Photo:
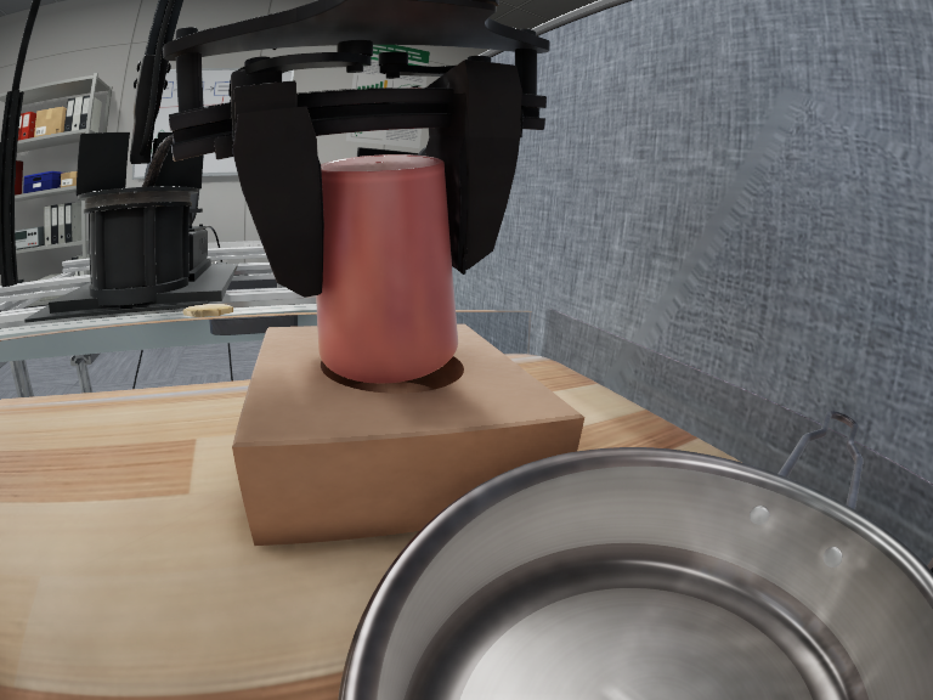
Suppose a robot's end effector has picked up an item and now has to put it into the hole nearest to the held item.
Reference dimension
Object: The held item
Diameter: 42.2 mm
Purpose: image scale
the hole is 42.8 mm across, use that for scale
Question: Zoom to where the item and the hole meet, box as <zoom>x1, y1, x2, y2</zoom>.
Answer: <zoom>250, 90, 640, 480</zoom>
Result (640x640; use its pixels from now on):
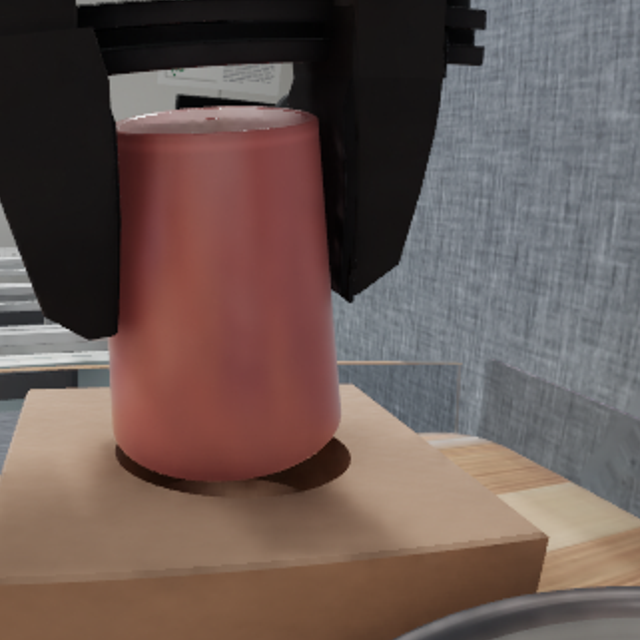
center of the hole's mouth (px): (233, 449)
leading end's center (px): (226, 412)
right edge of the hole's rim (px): (349, 452)
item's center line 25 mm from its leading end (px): (218, 284)
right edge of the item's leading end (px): (340, 407)
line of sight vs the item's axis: 58.5 deg
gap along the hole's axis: 5.8 mm
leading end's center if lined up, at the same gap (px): (234, 418)
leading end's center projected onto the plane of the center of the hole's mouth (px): (225, 442)

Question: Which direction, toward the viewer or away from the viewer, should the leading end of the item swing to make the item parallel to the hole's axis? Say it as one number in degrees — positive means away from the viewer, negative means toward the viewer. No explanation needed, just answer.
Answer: -14.4

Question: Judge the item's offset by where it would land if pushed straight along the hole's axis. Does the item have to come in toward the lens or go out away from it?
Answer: in

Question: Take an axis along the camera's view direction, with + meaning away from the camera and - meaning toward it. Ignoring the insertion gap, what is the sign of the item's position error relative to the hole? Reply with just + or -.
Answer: +
